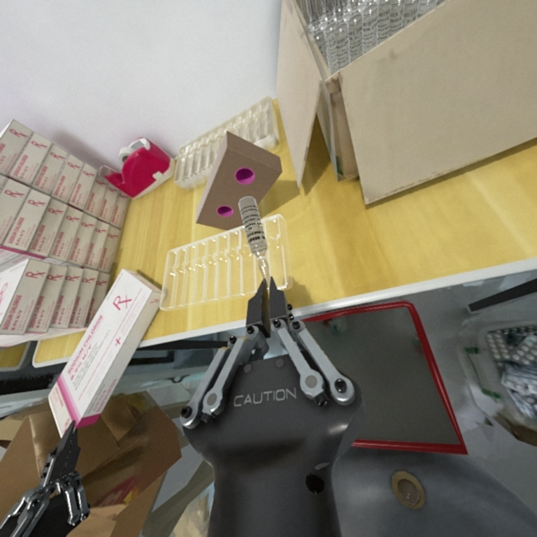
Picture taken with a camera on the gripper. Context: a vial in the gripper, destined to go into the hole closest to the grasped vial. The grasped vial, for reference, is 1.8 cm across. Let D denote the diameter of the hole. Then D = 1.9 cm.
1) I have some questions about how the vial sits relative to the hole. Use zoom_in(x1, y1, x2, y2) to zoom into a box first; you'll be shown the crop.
zoom_in(190, 140, 320, 270)
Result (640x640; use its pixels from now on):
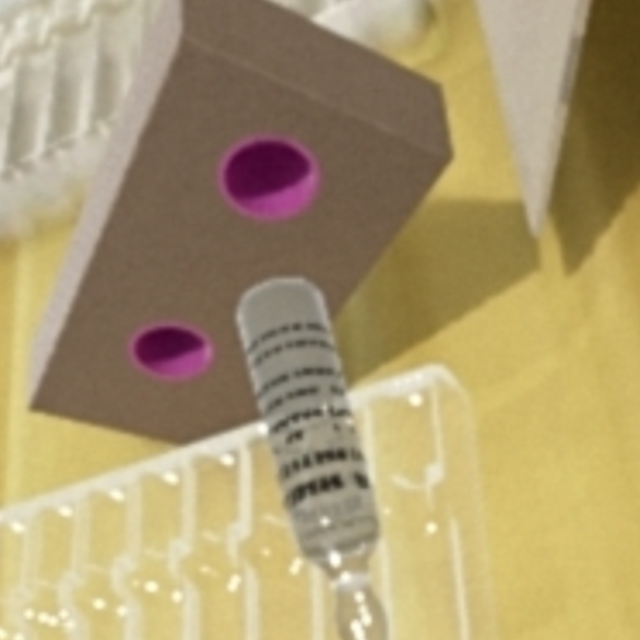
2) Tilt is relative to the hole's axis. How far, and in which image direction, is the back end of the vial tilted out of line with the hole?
10° to the right
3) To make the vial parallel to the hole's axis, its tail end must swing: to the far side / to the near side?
near side
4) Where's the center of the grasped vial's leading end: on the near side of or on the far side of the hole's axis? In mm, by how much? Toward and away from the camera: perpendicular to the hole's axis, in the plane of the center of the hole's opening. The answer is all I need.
6 mm to the far side
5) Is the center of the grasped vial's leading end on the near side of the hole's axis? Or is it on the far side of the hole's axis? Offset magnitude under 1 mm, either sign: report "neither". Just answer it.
far side
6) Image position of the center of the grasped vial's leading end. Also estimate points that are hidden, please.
[277, 300]
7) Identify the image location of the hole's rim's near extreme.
[266, 140]
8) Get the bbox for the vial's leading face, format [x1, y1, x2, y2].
[236, 276, 319, 323]
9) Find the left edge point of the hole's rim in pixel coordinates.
[224, 180]
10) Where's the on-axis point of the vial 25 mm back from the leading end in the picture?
[306, 412]
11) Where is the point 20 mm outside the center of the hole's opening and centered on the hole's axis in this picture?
[274, 251]
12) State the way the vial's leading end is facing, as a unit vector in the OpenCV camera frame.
[-0.25, -0.95, 0.17]
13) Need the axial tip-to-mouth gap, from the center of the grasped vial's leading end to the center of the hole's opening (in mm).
27
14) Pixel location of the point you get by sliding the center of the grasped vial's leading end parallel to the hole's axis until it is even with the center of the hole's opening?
[271, 202]
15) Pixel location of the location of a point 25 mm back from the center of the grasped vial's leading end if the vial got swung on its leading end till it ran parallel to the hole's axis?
[284, 400]
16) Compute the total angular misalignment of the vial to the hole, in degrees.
16
